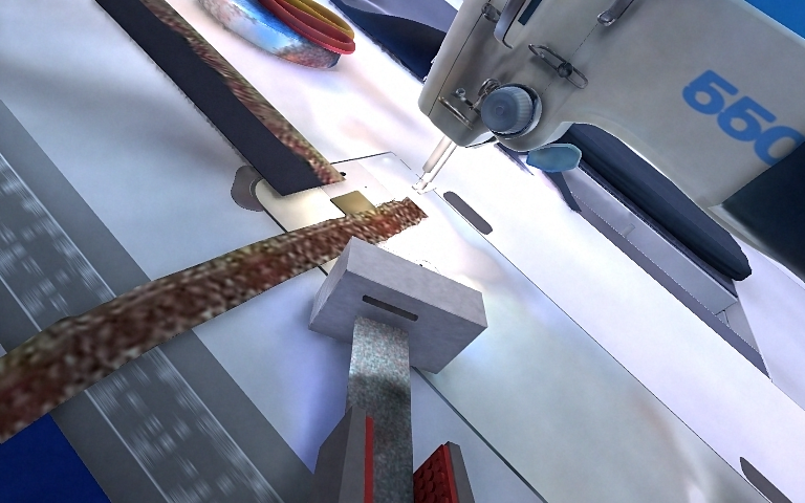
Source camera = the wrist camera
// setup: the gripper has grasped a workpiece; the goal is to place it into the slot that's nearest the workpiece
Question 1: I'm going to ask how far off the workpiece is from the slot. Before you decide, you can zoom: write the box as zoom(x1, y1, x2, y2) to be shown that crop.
zoom(200, 183, 520, 503)
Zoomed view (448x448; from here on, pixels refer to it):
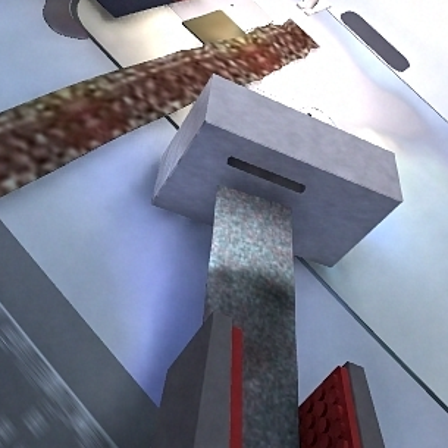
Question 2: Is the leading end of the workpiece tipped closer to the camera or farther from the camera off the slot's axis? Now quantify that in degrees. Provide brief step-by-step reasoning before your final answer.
Leading end at (255, 196)
50 mm back along its center line: (249, 338)
If it were straight, that would be at (245, 344)
The difference has a component of 5.7 px closer to the camera
At about 1.95 px/mm, that's 5.7 / 1.95 = 2.9 mm
Its tail end leans asin(2.9 / 50) = 3° that way, so its leading end points farther from the camera
=> 3 degrees farther
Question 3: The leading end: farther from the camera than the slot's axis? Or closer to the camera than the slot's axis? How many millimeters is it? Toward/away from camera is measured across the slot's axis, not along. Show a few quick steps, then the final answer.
Leading end at (255, 196), slot at (266, 175)
Gap along the axis ≈ 4.5 mm
Pushed straight in, it lands at (255, 186)
Its miss has a component of 11.5 px farther from the camera
Scale that way ≈ 2.06 px/mm
Offset = 11.5 / 2.06 = 5.6 mm
=> 5.6 mm farther
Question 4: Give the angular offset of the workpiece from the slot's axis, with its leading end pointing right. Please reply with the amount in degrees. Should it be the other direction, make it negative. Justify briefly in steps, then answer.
Leading end at (255, 196)
50 mm back along its center line: (249, 338)
If it were straight, that would be at (245, 344)
The difference has a component of 3.6 px right
At about 3.87 px/mm, that's 3.6 / 3.87 = 0.9 mm
Its tail end leans asin(0.9 / 50) = 1° that way, so its leading end points left
=> -1
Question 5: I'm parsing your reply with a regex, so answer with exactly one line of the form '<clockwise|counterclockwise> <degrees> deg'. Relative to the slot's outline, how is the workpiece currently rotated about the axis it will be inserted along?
counterclockwise 4 deg
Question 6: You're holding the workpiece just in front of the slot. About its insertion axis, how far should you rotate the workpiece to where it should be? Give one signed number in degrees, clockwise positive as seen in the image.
+4°
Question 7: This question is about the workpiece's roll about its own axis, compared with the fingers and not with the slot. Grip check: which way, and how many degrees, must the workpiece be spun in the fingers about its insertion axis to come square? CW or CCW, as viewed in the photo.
CW 6°
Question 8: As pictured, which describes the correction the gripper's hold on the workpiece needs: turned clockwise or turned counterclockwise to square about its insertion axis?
It needs to be turned clockwise.
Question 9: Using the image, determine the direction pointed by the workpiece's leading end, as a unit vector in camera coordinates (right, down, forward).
[-0.01, -0.59, 0.81]
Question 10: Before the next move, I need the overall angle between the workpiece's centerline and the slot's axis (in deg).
4
